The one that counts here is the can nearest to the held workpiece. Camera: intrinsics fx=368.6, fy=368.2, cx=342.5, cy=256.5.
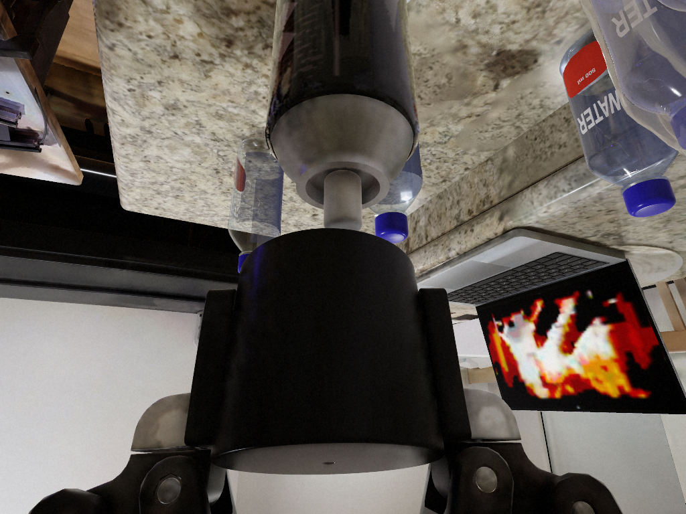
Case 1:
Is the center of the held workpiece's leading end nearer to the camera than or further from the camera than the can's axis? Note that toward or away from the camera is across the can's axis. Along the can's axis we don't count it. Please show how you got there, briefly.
Leading end at (328, 283), can at (343, 228)
Gap along the axis ≈ 16.5 mm
Pushed straight on, it lands at (328, 233)
Its miss has a component of 4.4 px further from the camera
Scale that way ≈ 1.37 px/mm
Offset = 4.4 / 1.37 = 3.2 mm
So: Further

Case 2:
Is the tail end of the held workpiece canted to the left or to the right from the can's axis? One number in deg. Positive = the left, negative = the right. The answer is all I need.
-1

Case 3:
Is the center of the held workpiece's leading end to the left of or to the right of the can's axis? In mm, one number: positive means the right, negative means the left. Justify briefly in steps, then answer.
Leading end at (328, 283), can at (343, 228)
Gap along the axis ≈ 16.5 mm
Pushed straight on, it lands at (328, 233)
Its miss has a component of 14.5 px to the left
Scale that way ≈ 3.21 px/mm
Offset = 14.5 / 3.21 = 4.5 mm
So: -4.5

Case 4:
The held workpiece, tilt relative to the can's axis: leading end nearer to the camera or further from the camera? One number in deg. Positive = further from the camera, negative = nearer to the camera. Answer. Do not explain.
+15

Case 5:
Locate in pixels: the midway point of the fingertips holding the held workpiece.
(328, 292)

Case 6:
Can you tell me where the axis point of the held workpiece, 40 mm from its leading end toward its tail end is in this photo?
(329, 427)

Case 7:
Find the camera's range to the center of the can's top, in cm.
11.4 cm

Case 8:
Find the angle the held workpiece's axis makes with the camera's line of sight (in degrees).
58 degrees

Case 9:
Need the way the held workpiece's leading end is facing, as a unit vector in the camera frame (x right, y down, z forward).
[-0.03, -0.81, 0.59]

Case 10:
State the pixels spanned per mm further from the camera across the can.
1.4

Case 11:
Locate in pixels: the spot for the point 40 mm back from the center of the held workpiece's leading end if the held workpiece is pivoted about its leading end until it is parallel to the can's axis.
(327, 430)
